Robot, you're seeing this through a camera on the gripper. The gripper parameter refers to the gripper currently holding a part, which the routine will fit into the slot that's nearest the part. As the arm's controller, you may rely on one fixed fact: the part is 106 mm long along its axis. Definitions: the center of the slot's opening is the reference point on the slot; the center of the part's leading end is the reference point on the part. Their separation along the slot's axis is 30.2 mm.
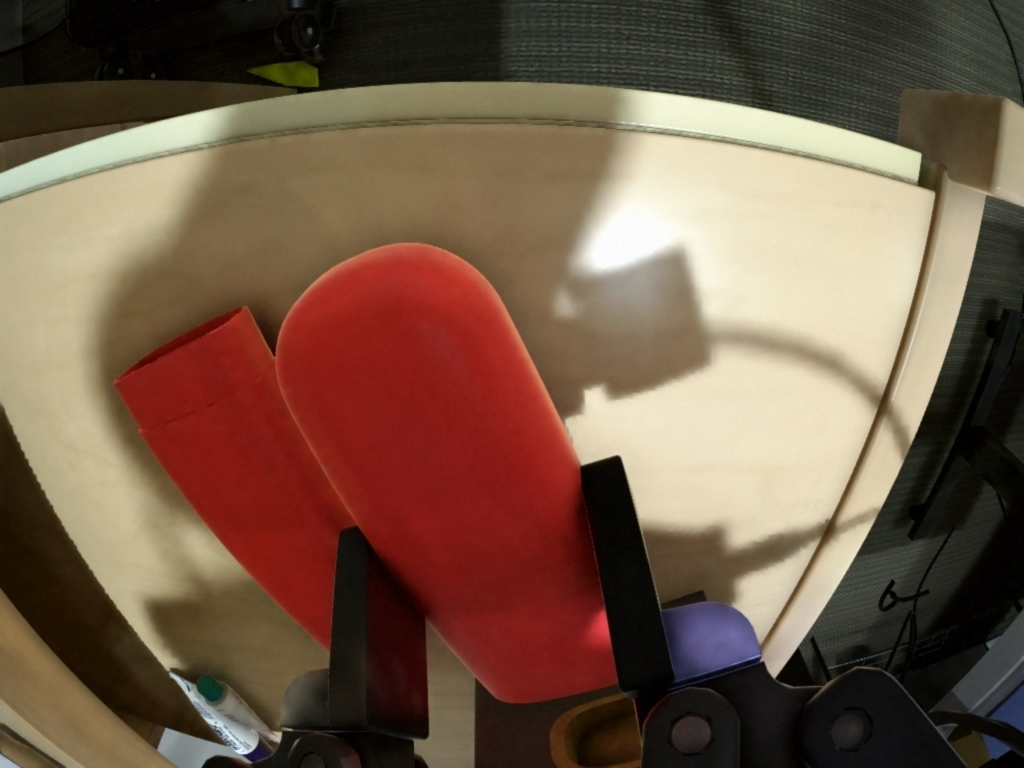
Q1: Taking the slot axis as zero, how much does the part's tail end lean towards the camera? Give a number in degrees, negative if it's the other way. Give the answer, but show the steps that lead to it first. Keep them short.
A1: If it were straight, the part would be seen about 32° from end-on
It's seen about 30° from end-on
Its tail end leans 32 - 30 = 2° closer to the camera, so its leading end points farther from the camera
=> 2
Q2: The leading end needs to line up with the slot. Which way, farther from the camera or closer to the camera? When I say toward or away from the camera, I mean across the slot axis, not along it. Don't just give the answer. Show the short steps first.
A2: Leading end at (567, 662), slot at (637, 726)
Gap along the axis ≈ 30.2 mm
Pushed straight in, it lands at (595, 706)
Its miss has a component of 38.1 px farther from the camera
Scale that way ≈ 2.95 px/mm
Offset = 38.1 / 2.95 = 12.9 mm
=> closer
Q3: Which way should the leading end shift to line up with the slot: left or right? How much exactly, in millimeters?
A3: right, 7.5 mm
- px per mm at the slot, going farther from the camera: 3.0
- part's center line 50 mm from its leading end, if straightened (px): (493, 538)
